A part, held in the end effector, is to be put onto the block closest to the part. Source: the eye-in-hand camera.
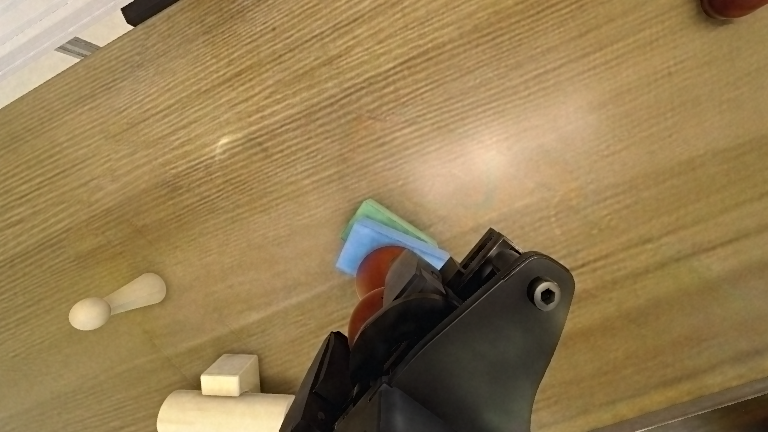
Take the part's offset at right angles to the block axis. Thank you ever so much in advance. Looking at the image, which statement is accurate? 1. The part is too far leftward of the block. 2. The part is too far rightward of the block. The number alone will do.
2

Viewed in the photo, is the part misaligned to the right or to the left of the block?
Right

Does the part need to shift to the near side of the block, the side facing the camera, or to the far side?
near
